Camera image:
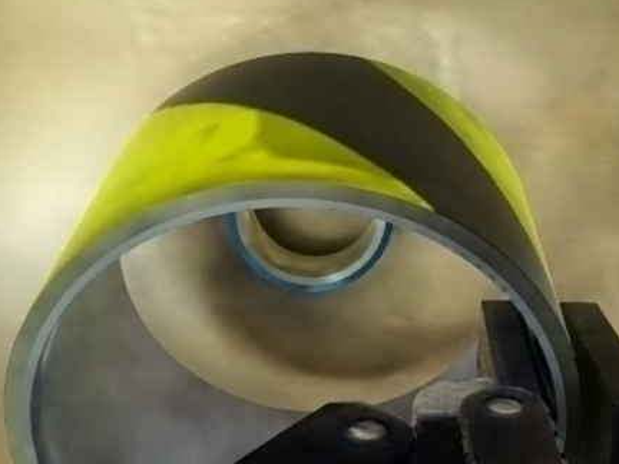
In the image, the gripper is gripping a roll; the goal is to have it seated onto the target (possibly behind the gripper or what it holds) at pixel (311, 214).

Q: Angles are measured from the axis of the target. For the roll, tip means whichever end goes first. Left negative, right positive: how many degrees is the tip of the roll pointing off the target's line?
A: -2°
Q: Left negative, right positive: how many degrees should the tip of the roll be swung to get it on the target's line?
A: 2°
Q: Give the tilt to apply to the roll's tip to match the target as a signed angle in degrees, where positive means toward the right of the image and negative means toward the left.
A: +2°
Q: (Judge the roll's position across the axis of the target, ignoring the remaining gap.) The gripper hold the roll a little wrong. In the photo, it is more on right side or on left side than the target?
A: Right side
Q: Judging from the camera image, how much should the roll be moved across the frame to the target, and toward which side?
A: 2.7 mm toward the left
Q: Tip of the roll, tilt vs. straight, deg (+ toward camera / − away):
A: 10°
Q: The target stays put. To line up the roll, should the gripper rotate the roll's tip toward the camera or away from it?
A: Rotate the tip 10° away from the camera.
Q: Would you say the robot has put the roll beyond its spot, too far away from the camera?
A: Yes
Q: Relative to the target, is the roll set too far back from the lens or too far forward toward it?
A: Too far back from the lens, 5.6 mm.
